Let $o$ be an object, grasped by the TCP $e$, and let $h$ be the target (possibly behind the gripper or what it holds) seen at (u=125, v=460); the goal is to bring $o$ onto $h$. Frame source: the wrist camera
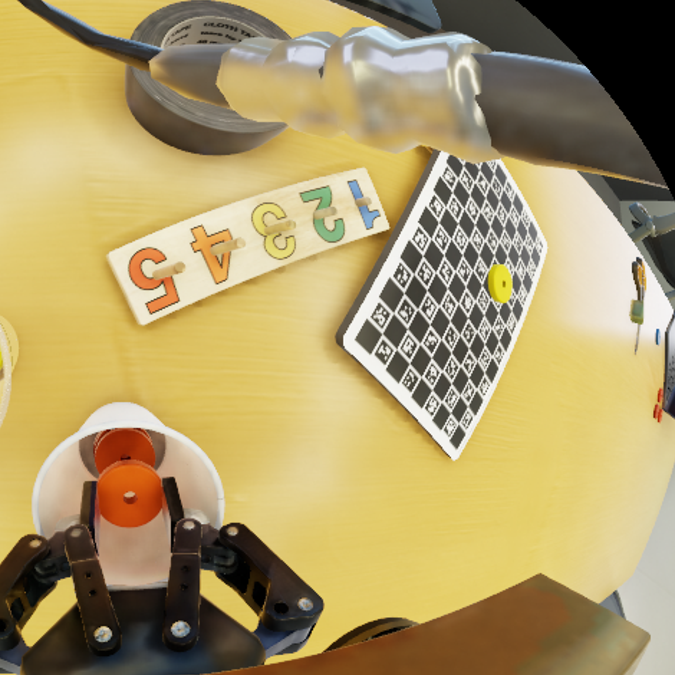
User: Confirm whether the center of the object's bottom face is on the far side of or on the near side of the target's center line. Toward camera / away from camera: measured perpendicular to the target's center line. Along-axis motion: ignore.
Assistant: far side
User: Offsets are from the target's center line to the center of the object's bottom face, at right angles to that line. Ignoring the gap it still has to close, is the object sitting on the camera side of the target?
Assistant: No
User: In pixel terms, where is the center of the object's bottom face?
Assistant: (129, 491)
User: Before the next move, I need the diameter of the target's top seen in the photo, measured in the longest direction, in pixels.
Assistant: 60
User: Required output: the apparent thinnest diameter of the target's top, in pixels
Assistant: 56
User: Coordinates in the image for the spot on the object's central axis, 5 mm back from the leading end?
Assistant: (129, 494)
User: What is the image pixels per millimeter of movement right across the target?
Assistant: 1.6
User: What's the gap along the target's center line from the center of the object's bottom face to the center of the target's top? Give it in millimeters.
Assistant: Can't tell exactly from this far: about 16 to 41 mm. A closer look would help.
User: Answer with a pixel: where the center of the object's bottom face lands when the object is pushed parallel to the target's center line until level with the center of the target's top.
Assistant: (126, 470)
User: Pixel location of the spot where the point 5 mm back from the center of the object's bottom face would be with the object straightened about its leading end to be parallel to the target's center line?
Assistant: (129, 494)
